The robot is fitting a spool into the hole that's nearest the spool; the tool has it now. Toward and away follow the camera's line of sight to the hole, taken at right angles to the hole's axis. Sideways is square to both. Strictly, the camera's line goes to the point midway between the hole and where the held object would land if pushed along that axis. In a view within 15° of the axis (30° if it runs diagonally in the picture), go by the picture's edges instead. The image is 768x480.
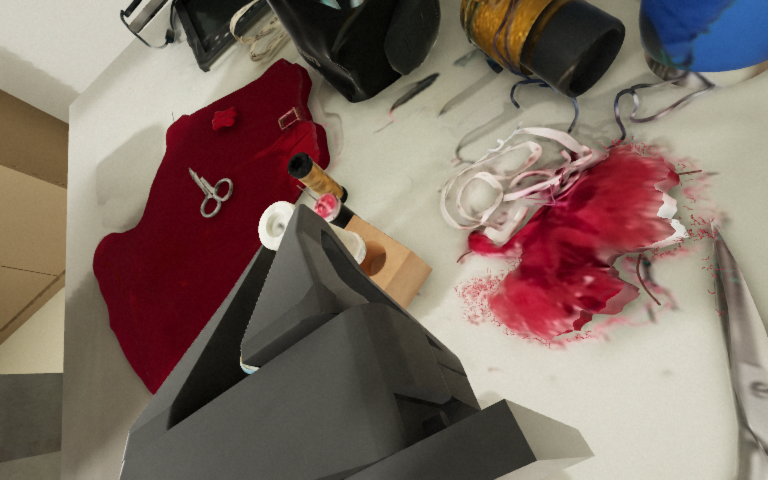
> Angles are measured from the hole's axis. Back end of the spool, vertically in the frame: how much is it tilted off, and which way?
6°, down

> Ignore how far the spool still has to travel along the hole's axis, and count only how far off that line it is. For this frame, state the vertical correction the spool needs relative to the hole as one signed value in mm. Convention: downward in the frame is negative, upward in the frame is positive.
+1.4 mm

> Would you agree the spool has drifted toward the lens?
Yes
